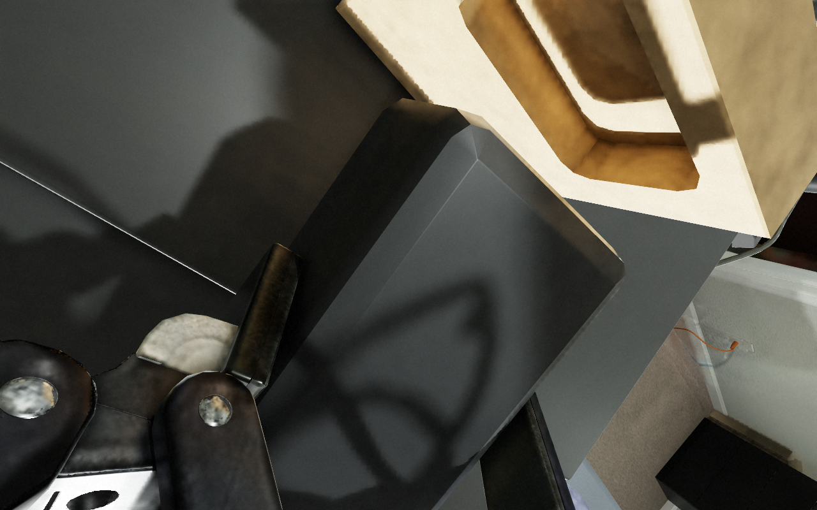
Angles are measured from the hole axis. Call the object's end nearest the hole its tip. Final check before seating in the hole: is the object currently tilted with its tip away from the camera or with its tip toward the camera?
It is tilted with its tip 10° toward the camera.

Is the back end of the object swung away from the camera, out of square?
Yes
